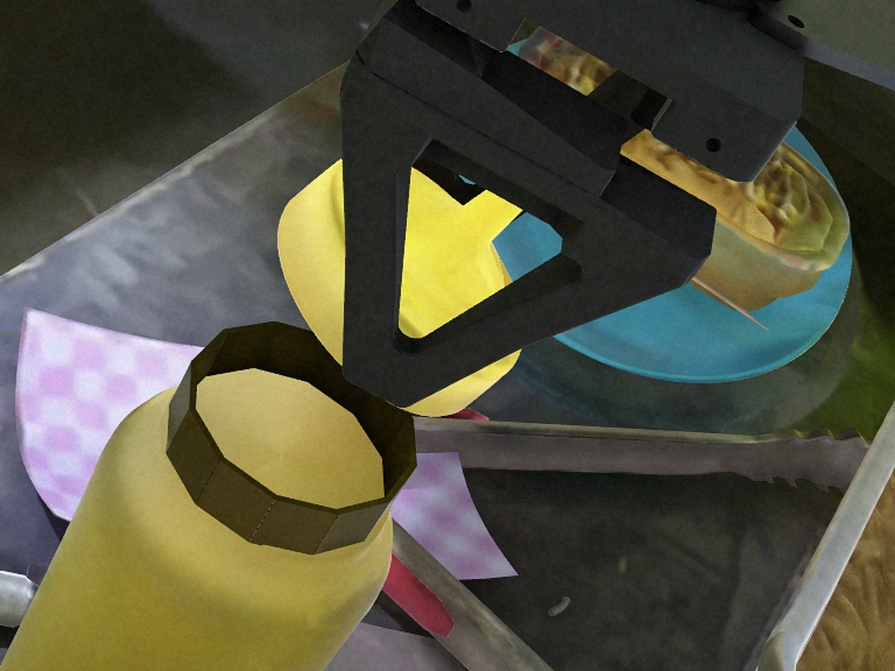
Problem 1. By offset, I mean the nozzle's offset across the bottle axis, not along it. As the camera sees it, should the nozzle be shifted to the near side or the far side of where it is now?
the near side

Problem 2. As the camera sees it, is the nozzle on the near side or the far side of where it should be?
the far side

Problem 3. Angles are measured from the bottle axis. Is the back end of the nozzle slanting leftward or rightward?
It slants rightward.

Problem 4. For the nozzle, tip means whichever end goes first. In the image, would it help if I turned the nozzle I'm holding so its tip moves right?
Yes

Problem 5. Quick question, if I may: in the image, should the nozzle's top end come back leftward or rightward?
It should come back 17° leftward.

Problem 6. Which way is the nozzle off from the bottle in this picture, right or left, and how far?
Right, 1.5 mm
